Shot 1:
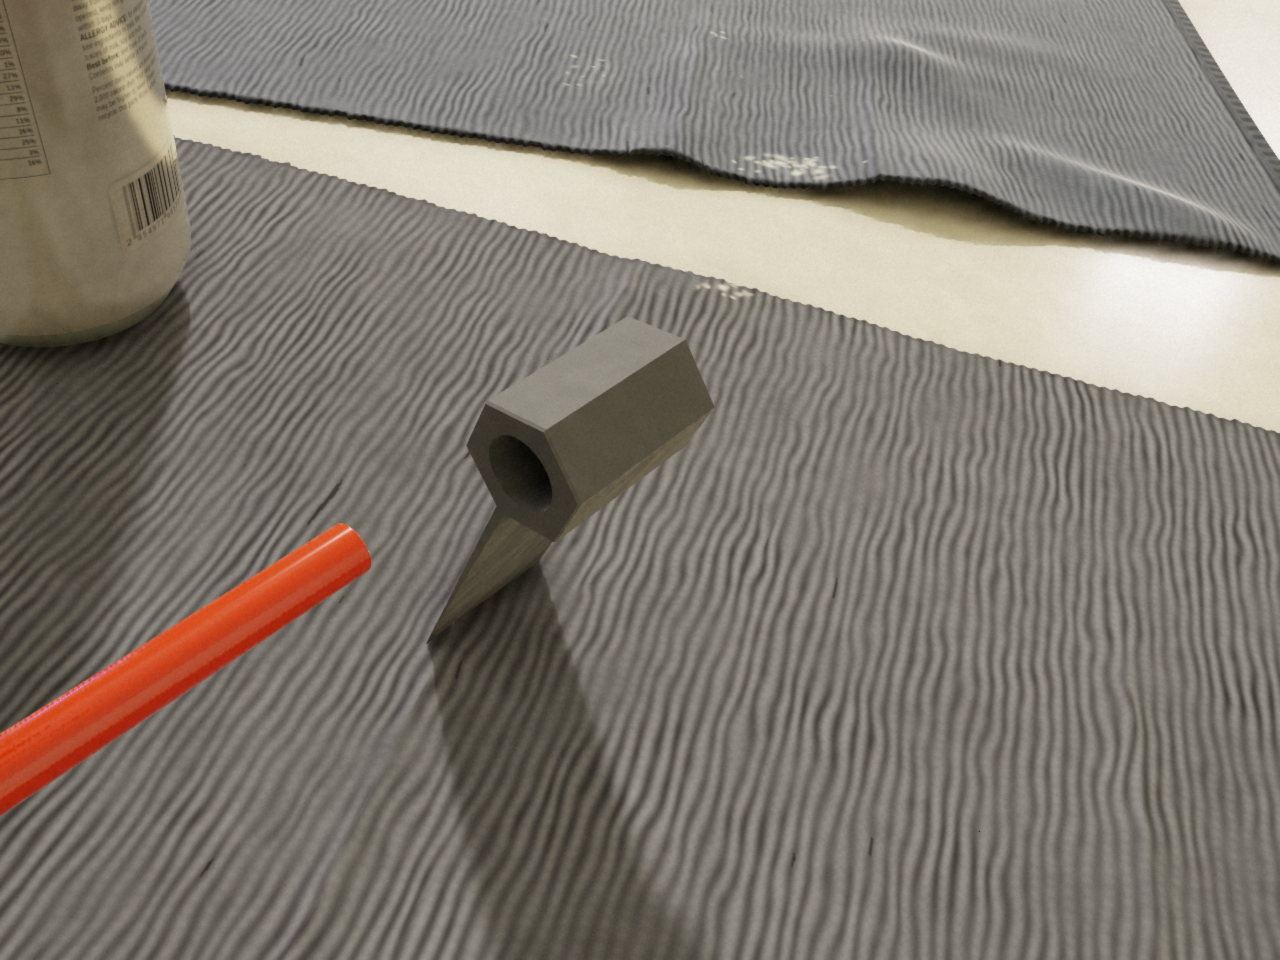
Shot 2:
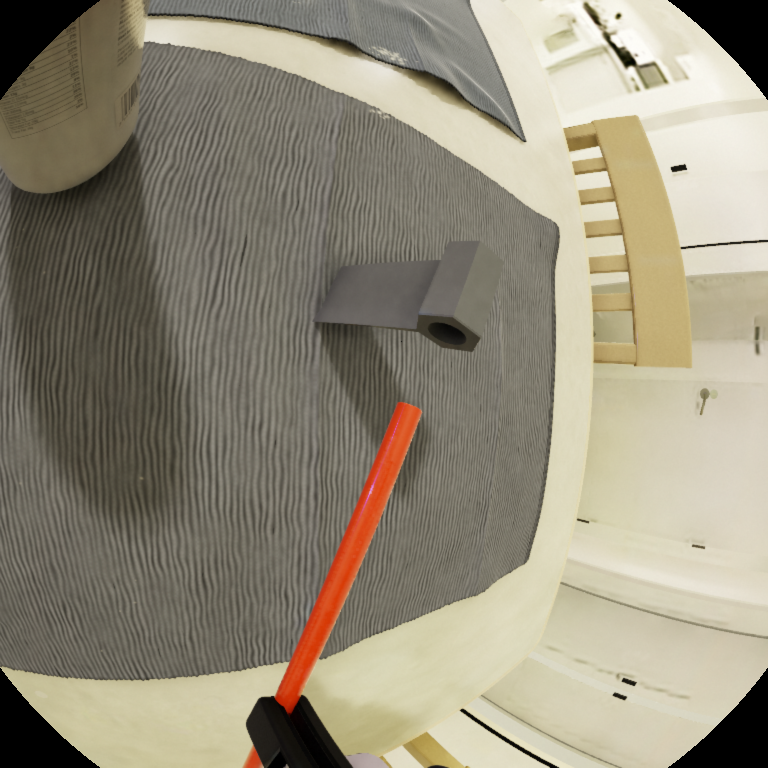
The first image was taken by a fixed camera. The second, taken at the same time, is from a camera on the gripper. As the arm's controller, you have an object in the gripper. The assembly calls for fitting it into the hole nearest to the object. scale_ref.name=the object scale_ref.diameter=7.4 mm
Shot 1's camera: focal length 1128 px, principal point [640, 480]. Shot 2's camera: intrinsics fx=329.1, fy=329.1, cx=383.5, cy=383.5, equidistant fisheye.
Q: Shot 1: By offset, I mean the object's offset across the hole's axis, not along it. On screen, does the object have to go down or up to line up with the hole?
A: Down
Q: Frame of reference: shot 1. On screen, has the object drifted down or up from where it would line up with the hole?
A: Up
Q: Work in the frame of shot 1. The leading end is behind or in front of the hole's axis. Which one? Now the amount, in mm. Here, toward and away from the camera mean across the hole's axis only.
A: 1 mm behind
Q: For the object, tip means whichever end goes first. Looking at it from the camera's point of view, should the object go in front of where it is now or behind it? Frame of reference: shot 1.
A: front
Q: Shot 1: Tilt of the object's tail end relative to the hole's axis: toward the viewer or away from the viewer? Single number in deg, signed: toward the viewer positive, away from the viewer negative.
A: 1
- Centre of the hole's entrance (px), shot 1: [520, 474]
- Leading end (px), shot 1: [353, 546]
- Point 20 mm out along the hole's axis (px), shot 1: [415, 544]
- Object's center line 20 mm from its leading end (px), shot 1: [222, 631]
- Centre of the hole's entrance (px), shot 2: [446, 334]
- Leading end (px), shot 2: [409, 407]
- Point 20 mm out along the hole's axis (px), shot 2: [424, 391]
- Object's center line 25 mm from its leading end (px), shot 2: [376, 491]
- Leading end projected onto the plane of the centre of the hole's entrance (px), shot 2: [441, 326]
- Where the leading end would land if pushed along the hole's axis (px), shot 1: [500, 452]
